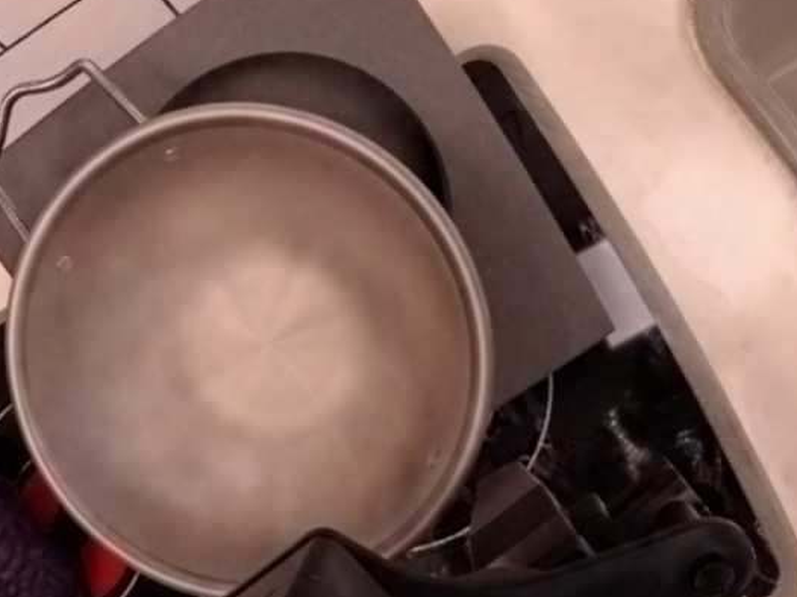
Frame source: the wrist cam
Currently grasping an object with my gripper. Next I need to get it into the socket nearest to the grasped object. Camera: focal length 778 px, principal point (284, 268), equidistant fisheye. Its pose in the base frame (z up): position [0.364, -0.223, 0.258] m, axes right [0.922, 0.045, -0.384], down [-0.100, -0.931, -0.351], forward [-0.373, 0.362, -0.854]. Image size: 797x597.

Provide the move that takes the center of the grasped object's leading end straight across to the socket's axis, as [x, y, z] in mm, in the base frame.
[8.6, 21.8, 12.7]
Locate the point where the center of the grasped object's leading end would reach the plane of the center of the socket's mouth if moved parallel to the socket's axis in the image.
(269, 329)
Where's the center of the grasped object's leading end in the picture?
(266, 343)
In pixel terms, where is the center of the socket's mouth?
(286, 220)
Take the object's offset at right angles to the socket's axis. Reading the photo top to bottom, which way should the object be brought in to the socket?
Toward the top
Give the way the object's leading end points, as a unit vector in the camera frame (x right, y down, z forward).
[0.22, -0.05, 0.97]
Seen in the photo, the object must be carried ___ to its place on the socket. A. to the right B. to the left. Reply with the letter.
A
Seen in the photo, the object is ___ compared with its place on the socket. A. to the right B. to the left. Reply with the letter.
B
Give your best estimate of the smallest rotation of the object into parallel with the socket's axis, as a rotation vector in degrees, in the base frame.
[12, 9, 2]
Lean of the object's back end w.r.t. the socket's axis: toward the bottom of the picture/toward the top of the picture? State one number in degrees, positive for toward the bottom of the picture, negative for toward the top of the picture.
-10
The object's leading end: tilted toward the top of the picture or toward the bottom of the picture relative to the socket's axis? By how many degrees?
10° down
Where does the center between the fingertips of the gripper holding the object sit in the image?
(445, 570)
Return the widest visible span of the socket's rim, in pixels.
329
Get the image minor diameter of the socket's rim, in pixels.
322
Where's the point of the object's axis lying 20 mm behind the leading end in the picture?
(242, 357)
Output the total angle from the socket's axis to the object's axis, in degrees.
15
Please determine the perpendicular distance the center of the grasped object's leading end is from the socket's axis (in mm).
27
